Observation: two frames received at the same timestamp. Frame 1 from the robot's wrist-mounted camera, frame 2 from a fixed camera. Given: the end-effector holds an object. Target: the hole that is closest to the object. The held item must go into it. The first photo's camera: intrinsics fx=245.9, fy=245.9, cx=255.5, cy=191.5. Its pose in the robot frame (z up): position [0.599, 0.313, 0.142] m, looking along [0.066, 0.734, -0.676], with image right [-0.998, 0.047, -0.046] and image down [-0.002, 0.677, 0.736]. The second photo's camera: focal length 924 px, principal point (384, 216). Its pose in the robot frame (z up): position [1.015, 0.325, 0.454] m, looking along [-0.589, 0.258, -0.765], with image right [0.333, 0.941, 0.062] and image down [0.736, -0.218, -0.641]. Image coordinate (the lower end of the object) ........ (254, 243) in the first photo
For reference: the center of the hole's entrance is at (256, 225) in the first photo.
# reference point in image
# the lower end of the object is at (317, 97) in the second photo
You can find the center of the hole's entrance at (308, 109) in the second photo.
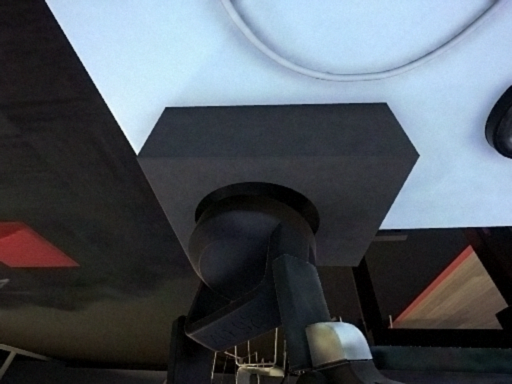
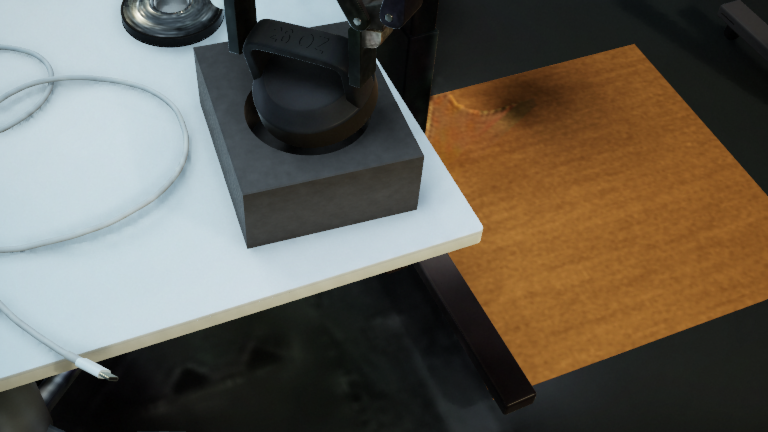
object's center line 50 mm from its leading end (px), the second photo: (300, 44)
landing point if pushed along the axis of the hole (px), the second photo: (317, 109)
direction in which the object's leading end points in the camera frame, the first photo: [0.16, -0.54, 0.83]
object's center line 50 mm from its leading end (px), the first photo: (236, 319)
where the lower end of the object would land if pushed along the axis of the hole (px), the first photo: (255, 230)
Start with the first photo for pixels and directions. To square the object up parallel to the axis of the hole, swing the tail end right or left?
right
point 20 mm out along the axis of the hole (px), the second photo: (308, 85)
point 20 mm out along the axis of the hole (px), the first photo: (255, 253)
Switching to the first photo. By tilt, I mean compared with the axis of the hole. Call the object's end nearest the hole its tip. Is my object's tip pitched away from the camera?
Yes.
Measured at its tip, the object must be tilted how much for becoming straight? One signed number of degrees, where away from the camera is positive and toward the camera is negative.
-14°
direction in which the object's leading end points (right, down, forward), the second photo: [0.14, 0.49, 0.86]
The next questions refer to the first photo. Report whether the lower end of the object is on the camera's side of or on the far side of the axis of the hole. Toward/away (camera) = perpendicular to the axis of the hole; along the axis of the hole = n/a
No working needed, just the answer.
far side
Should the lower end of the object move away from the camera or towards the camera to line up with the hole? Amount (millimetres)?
towards, 6 mm
